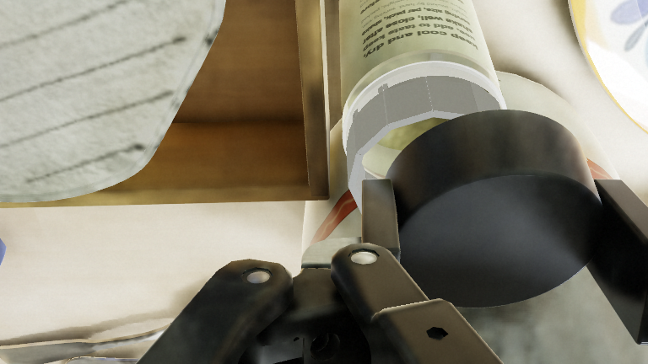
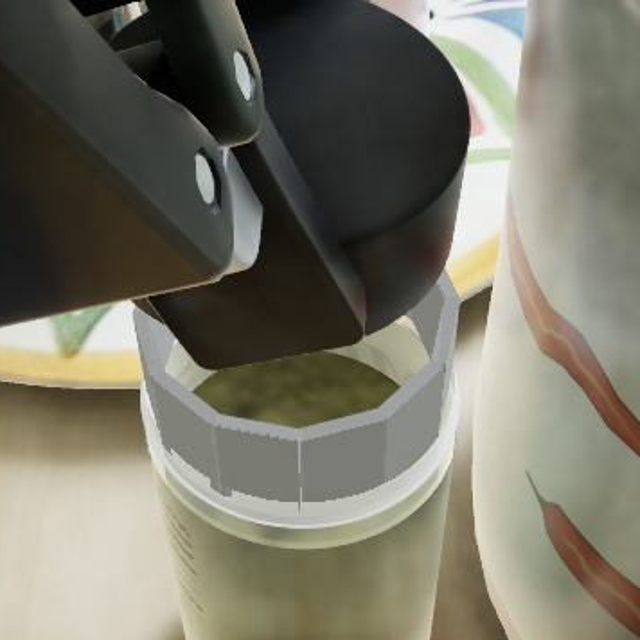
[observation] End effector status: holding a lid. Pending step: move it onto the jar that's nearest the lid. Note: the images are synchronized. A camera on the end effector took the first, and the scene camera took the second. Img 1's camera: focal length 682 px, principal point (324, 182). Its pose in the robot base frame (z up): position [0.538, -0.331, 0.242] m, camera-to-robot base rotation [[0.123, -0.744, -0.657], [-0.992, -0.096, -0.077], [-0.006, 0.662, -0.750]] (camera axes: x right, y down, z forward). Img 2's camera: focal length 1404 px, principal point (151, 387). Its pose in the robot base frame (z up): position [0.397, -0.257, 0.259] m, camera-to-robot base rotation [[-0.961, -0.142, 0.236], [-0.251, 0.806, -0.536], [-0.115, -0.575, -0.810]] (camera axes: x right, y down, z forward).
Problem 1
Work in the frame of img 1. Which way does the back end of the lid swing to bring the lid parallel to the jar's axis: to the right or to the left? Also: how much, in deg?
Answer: 0°

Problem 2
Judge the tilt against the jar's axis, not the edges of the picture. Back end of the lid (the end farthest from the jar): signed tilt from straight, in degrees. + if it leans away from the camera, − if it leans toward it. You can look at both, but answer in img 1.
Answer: 4°

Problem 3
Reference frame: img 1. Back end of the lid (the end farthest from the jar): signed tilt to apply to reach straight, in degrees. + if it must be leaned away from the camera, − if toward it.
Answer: -4°

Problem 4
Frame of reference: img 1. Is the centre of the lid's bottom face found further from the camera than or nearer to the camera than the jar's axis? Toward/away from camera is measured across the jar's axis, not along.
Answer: nearer

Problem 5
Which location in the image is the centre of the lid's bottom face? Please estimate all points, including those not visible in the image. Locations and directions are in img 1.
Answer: (481, 186)

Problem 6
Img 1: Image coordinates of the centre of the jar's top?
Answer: (433, 180)

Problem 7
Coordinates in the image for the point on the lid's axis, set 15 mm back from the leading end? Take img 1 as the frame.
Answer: (492, 232)

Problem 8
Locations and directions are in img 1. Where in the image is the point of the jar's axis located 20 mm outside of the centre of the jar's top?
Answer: (443, 235)

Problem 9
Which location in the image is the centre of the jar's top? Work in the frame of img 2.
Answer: (294, 303)

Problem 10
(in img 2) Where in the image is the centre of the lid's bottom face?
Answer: (268, 211)

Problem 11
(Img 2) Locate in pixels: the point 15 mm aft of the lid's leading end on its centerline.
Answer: (271, 130)

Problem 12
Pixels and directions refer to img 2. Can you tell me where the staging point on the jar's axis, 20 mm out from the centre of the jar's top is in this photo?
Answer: (289, 203)

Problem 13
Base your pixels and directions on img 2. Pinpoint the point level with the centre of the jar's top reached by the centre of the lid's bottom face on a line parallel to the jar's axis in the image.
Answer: (270, 244)

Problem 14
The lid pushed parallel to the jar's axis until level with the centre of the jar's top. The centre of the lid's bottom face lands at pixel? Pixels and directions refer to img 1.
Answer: (476, 168)
